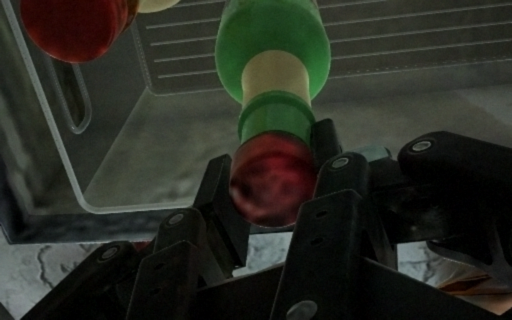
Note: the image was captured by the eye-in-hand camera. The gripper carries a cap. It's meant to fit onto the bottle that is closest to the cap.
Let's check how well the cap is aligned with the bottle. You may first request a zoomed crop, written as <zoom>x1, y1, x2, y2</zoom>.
<zoom>230, 100, 360, 230</zoom>
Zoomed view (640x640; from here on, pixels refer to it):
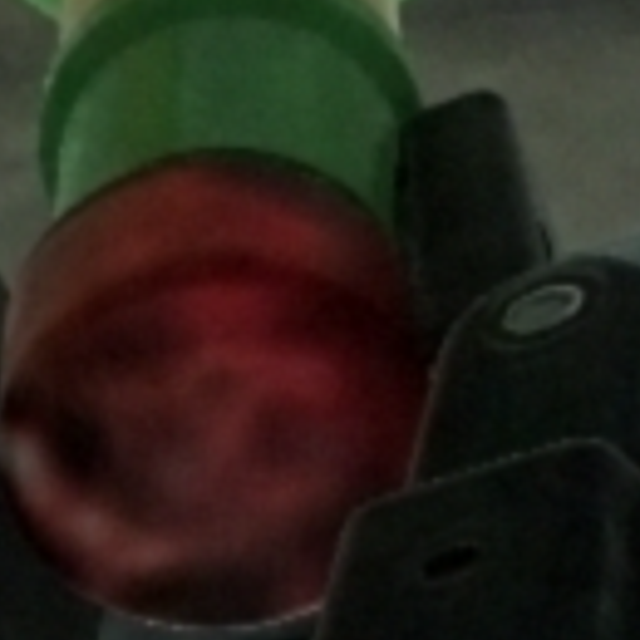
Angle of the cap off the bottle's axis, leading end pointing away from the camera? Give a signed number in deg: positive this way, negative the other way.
2
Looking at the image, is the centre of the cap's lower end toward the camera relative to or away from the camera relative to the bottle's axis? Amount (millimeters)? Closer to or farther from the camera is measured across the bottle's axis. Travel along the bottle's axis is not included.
away, 2 mm
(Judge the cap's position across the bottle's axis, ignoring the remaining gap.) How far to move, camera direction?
2 mm toward the camera.
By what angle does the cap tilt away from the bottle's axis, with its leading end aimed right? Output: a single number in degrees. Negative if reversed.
-4
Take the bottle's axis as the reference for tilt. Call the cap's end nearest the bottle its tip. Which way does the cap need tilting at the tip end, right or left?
Right
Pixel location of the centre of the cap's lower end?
[211, 340]
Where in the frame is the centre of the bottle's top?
[227, 306]
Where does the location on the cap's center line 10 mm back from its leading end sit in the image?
[220, 432]
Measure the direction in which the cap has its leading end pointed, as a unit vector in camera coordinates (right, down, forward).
[-0.02, -0.49, 0.87]
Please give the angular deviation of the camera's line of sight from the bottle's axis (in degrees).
32°
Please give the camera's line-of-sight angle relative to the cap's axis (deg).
31°
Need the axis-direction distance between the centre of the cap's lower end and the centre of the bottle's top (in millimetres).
1 mm
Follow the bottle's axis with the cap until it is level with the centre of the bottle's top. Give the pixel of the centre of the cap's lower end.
[212, 330]
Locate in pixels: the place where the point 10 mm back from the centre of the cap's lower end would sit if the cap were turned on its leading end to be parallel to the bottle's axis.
[206, 438]
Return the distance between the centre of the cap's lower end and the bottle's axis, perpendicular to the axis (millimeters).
2 mm
